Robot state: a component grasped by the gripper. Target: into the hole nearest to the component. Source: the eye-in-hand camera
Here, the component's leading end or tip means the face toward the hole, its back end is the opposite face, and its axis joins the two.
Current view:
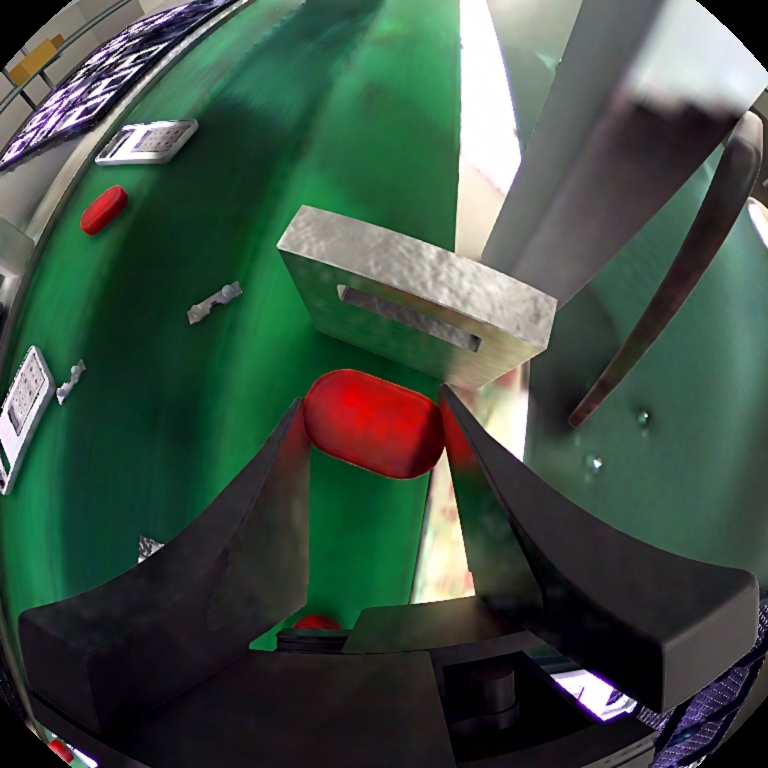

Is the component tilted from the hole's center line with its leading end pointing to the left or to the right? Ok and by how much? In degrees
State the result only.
1° left

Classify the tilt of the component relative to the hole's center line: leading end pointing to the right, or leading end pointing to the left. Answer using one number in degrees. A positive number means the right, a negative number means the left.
-1

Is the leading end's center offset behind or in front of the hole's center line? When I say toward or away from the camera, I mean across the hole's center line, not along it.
behind

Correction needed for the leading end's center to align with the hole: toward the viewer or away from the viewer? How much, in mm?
11.5 mm toward
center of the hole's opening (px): (409, 318)
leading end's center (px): (389, 383)
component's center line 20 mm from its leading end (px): (371, 432)
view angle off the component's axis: 80°
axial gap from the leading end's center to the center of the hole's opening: 23.9 mm
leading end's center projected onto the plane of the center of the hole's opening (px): (411, 330)
